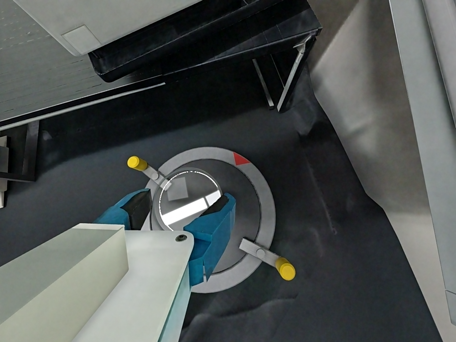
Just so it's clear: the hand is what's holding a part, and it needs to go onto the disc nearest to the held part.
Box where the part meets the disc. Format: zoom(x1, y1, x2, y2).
zoom(60, 40, 310, 290)
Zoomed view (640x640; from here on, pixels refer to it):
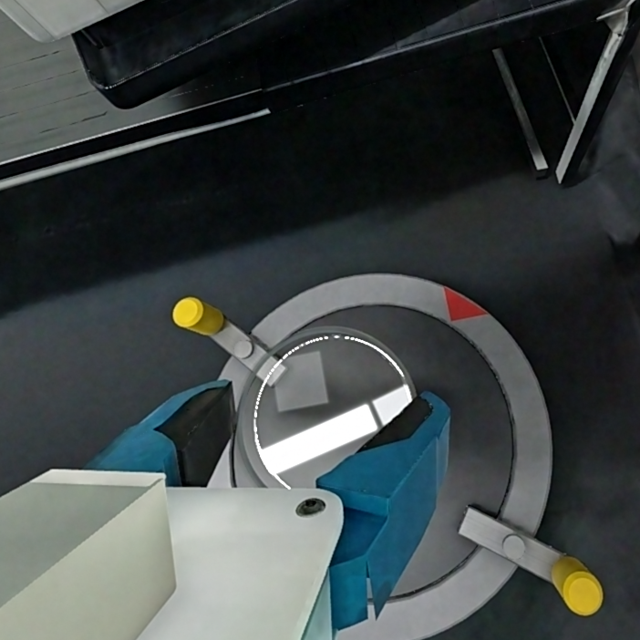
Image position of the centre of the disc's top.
(370, 439)
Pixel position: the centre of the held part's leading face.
(332, 416)
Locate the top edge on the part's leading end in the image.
(335, 334)
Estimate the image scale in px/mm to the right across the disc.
1.6
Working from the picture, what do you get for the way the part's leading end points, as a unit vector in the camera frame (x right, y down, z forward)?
[0.08, 0.14, 0.99]
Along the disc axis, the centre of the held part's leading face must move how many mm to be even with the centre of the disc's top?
Can't tell exactly from nearly end-on: about 19 to 43 mm. A look from the side would settle it.
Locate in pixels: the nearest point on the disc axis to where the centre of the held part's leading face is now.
(359, 441)
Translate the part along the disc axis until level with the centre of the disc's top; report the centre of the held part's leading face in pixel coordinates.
(346, 417)
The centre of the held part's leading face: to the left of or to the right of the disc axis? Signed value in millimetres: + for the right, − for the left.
-15.3
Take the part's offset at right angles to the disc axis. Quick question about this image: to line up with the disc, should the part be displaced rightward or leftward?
It should be displaced rightward.
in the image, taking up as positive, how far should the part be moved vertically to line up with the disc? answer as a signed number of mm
-12.7 mm
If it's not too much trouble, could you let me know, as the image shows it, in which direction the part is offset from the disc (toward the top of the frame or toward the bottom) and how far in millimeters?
Toward the top of the frame, 12.7 mm
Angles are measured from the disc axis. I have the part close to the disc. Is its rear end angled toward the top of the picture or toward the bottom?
Bottom
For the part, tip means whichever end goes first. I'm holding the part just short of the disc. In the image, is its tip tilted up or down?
Up
